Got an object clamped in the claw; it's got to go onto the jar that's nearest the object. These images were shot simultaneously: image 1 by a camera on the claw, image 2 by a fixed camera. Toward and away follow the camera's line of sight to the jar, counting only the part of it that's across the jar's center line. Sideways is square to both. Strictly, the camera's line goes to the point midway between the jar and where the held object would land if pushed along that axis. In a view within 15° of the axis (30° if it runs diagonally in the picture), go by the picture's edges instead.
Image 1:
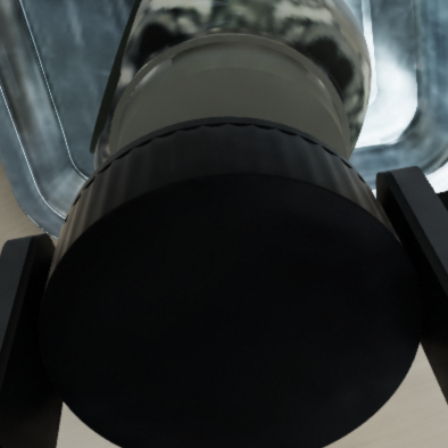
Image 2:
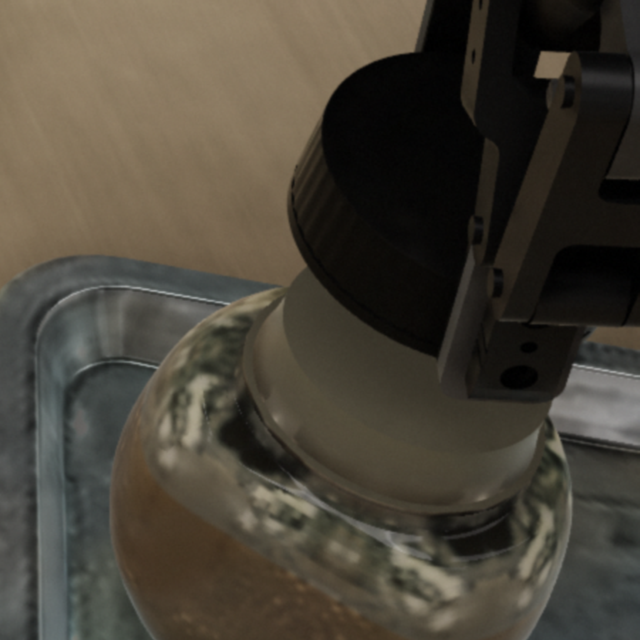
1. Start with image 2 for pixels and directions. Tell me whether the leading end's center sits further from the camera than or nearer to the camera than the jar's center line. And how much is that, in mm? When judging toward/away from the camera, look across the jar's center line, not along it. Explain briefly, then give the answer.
Image 2: leading end at (448, 239), jar at (418, 347)
Image 1: leading end at (223, 263), jar at (231, 177)
Let g be the gap along the axis, d the offset away from image 2's camera, and s the offset to the right in image 2
s ≈ -4.5 mm
In image 2 it looks 20.6 mm out along the axis: 0.77 g + 0.64 d = 20.6
In image 1 it looks -2.3 mm across the axis (right is positive): -0.96 d + 0.3 s = -2.3
Solving: g = 25.9 mm, d = 1.0 mm
Answer: 1.0 mm further
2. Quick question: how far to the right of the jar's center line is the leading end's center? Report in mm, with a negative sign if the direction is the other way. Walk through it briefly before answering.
Leading end at (448, 239), jar at (418, 347)
Gap along the axis ≈ 26.1 mm
Pushed straight on, it lands at (398, 333)
Its miss has a component of 23.5 px to the left
Scale that way ≈ 5.22 px/mm
Offset = 23.5 / 5.22 = 4.5 mm
Answer: -4.5
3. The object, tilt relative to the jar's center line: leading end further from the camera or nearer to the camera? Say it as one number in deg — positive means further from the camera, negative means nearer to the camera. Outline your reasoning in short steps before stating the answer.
Leading end at (448, 239)
10 mm back along its center line: (467, 203)
If it were straight, that would be at (467, 201)
The difference has a component of 1.8 px nearer to the camera
At about 3.27 px/mm, that's 1.8 / 3.27 = 0.6 mm
Its tail end leans asin(0.6 / 10) = 3° that way, so its leading end points further from the camera
Answer: +3
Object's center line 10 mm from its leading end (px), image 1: (227, 300)
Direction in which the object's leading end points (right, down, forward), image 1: [-0.04, -0.38, 0.92]
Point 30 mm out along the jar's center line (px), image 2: (476, 238)
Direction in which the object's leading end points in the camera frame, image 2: [-0.16, 0.64, 0.75]
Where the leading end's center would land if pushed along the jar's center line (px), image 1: (222, 192)
